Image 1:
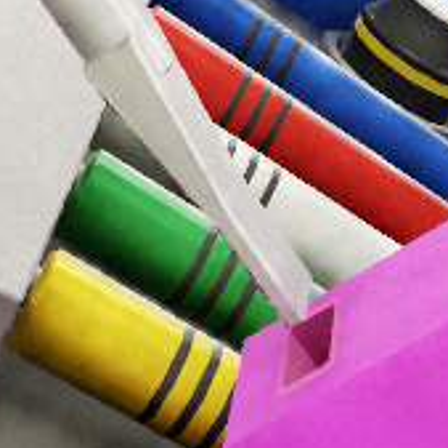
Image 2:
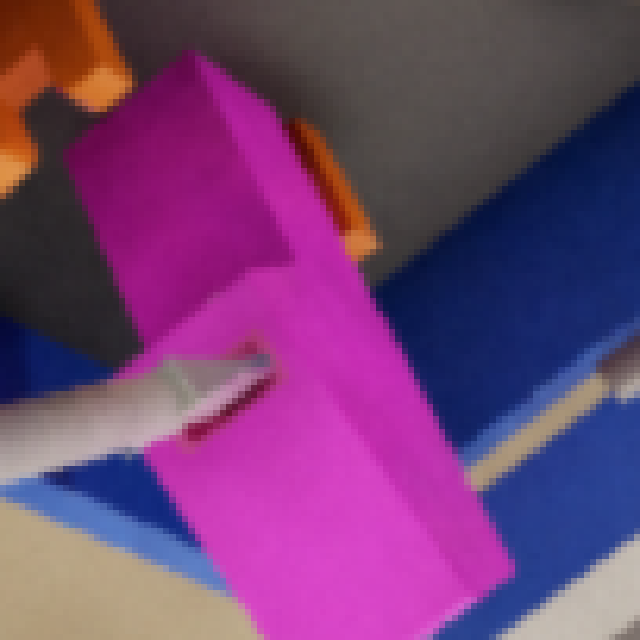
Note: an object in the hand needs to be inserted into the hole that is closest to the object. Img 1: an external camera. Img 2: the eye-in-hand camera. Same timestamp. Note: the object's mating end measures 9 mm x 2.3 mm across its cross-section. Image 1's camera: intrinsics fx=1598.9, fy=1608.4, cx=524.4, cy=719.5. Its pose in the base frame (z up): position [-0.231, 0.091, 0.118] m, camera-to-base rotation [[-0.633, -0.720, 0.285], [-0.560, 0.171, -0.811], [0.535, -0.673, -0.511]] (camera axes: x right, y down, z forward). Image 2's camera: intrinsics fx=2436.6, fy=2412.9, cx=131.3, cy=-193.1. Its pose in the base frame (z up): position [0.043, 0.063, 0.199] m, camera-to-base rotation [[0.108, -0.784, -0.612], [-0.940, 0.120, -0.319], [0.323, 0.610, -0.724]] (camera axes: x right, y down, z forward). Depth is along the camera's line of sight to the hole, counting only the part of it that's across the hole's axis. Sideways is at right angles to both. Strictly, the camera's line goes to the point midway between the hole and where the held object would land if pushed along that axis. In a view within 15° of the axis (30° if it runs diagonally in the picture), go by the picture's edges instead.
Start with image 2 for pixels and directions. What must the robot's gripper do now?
Move the object 2.8 mm away from the viewer. Then slide it straight in.
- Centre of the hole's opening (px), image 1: (309, 344)
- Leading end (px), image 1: (301, 305)
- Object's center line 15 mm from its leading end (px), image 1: (198, 158)
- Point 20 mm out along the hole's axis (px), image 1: (167, 148)
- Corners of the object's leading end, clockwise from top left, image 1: (296, 289), (314, 278), (308, 321), (288, 333)
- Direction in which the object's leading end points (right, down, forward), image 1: [0.50, 0.67, 0.56]
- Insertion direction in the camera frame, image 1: [0.50, 0.66, 0.57]
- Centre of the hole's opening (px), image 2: (221, 392)
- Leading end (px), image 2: (237, 384)
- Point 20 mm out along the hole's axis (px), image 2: (150, 412)
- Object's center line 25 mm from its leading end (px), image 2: (150, 406)
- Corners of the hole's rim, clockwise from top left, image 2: (165, 405), (250, 339), (278, 379), (192, 444)
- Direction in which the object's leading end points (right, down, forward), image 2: [0.36, 0.14, 0.92]
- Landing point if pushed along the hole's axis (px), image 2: (245, 382)
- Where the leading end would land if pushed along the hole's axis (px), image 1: (317, 327)
